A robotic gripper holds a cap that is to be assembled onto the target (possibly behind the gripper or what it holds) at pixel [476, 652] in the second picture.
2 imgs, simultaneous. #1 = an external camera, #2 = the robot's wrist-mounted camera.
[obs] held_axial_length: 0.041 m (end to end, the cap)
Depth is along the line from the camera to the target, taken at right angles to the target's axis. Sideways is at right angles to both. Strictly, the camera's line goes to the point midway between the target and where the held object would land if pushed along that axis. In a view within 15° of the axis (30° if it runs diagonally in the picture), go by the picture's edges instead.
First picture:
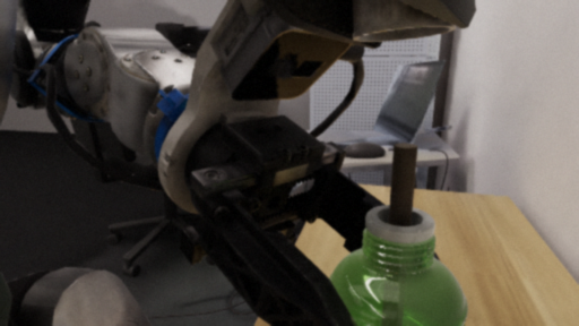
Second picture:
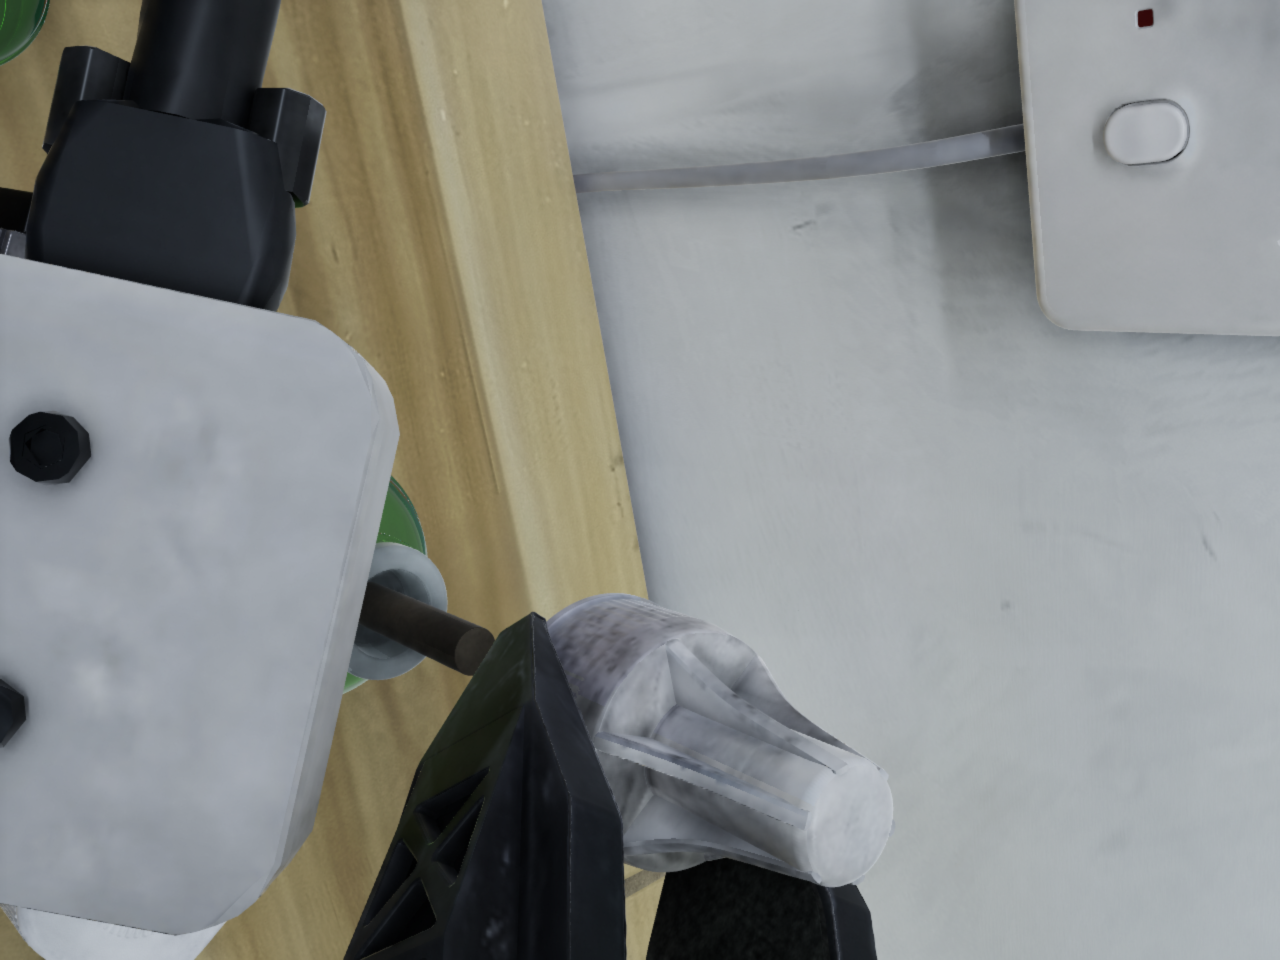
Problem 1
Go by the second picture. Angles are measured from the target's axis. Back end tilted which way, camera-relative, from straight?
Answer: Toward the camera.
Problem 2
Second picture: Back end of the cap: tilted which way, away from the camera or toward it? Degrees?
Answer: Toward the camera, 7.1°
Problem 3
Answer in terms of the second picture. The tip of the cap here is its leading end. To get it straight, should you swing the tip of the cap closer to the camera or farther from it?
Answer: closer
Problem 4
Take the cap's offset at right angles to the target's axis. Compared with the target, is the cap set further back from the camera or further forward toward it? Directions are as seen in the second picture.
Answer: Further forward
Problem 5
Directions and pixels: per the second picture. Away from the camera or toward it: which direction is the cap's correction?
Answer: Away from the camera.
